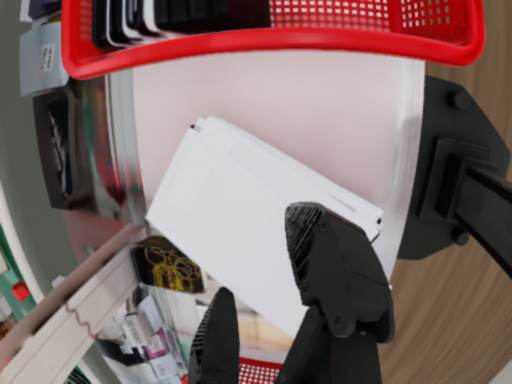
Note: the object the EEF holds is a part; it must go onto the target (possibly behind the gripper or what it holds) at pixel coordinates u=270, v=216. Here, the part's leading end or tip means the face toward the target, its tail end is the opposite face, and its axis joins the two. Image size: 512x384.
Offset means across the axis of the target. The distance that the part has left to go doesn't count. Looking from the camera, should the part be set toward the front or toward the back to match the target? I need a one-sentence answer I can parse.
It should be set toward the front.

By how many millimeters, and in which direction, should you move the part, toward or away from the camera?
5.5 mm toward the camera

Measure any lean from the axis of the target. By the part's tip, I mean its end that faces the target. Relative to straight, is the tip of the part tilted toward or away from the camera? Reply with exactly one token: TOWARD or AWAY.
AWAY

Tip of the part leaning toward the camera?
No

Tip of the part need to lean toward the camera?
Yes

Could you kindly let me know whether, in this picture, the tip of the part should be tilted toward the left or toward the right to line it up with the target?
The tip should be tilted toward the left.

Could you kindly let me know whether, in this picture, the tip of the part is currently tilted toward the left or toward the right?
The tip is tilted toward the right.

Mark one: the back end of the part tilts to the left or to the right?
left

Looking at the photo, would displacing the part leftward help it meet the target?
No
